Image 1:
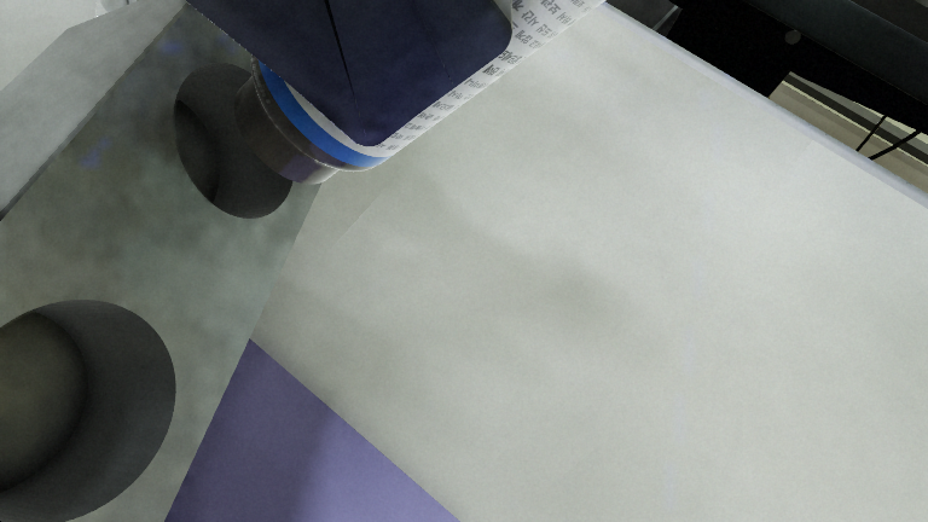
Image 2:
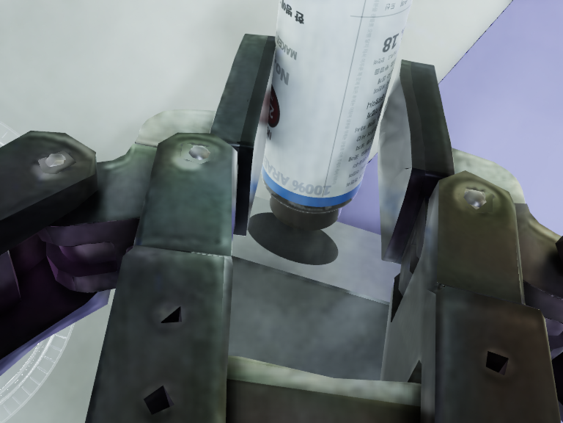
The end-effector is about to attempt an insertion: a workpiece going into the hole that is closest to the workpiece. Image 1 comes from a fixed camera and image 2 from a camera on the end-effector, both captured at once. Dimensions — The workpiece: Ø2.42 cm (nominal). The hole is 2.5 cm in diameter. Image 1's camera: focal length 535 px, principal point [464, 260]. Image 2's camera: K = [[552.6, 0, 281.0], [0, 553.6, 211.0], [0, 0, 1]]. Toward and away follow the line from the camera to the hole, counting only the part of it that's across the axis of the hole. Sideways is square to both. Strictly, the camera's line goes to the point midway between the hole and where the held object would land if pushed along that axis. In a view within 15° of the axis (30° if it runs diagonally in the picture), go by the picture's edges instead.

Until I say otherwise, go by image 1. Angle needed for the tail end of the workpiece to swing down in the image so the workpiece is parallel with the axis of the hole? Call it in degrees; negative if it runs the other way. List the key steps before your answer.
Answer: Leading end at [289, 132]
10 mm back along its center line: [329, 96]
If it were straight, that would be at [341, 121]
The difference has a component of 26.8 px up in the image
At about 7.14 px/mm, that's 26.8 / 7.14 = 3.8 mm
Its tail end leans asin(3.8 / 10) = 22° that way, so its leading end points down in the image
Final answer: 22
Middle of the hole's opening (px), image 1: [242, 142]
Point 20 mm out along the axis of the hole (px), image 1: [342, 121]
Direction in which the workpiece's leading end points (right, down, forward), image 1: [-0.76, 0.40, 0.52]
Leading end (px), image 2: [305, 204]
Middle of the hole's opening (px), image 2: [293, 237]
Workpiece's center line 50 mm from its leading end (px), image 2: [341, 14]
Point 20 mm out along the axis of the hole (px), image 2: [319, 168]
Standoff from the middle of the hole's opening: 9.8 mm
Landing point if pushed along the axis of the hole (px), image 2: [292, 237]
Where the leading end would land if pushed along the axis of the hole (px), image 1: [242, 142]
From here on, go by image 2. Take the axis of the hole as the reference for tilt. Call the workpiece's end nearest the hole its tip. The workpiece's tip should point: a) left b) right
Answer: a
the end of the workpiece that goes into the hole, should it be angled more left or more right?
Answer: left
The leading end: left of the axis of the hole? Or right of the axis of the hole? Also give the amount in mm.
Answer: 0.0 mm
